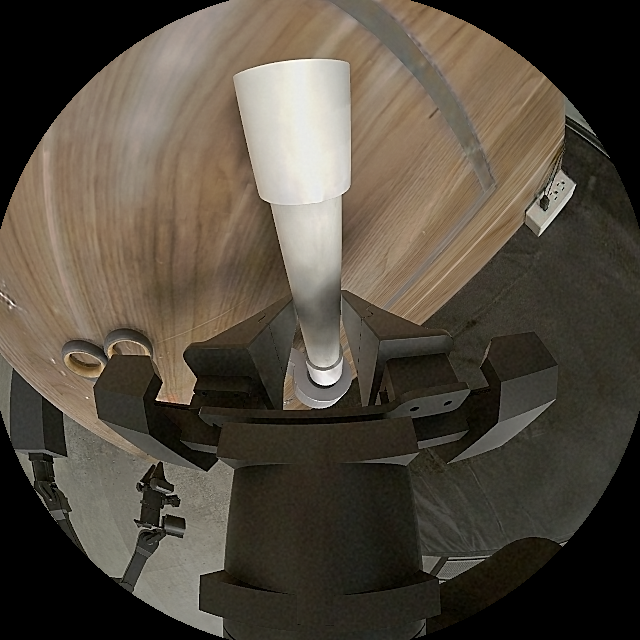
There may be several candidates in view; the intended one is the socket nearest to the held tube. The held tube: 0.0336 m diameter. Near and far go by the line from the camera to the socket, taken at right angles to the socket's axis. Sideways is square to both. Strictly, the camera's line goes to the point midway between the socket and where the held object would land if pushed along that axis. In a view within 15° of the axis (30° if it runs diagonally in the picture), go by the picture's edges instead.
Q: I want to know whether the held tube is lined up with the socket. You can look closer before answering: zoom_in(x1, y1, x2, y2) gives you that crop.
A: zoom_in(280, 300, 400, 420)
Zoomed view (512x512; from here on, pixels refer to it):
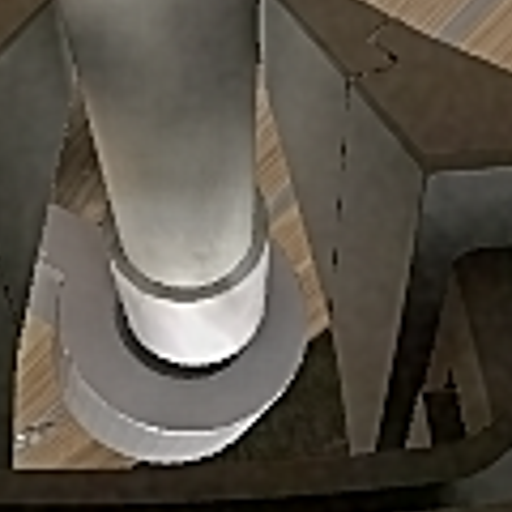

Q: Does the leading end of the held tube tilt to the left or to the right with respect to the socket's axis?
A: right

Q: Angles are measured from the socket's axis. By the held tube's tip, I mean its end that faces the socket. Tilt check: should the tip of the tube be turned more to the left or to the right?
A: left

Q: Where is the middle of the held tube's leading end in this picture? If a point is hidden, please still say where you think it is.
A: x=194, y=298

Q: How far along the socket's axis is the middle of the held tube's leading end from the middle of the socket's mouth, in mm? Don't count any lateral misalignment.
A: Hard to tell at this size: probably 0 to 22 mm. A closer look would settle it.

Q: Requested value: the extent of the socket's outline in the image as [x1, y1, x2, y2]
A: [113, 245, 254, 379]

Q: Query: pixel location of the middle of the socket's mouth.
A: x=184, y=310

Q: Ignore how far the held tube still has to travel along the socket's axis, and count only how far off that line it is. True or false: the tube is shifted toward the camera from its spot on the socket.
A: False

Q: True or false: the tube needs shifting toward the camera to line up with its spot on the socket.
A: True

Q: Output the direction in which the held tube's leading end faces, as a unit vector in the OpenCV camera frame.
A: [0.06, 0.54, 0.84]

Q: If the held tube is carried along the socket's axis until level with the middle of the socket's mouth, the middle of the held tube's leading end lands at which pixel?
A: x=192, y=303

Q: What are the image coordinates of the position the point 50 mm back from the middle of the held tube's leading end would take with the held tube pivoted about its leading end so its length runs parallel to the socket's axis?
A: x=236, y=213

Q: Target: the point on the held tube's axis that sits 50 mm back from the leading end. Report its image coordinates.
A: x=184, y=211

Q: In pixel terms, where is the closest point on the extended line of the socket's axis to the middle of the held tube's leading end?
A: x=187, y=305
